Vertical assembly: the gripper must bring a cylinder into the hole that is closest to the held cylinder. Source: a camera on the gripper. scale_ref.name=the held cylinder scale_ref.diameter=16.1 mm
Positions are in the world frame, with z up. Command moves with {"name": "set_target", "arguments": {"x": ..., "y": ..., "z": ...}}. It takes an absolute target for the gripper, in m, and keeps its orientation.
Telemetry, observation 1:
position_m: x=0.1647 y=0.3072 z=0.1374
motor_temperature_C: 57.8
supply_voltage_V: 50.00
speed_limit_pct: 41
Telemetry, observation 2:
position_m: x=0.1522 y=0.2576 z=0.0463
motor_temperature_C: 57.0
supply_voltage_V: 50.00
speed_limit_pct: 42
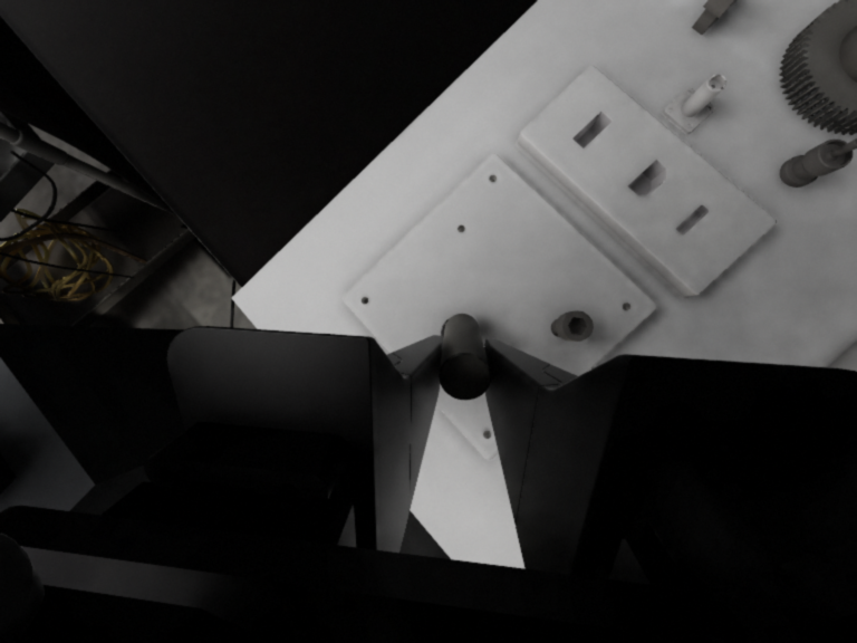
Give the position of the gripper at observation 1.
x=0.1647 y=0.3072 z=0.1374
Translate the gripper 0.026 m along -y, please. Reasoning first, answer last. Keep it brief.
Now at x=0.1522 y=0.2576 z=0.0463
Move by x=0.0000 y=-0.0260 z=0.0000
x: 0.1522 + 0.0000 = 0.1522
y: 0.2576 - 0.0260 = 0.2316
z: 0.0463 + 0.0000 = 0.0463
Answer: {"name": "set_target", "arguments": {"x": 0.1522, "y": 0.2316, "z": 0.0463}}
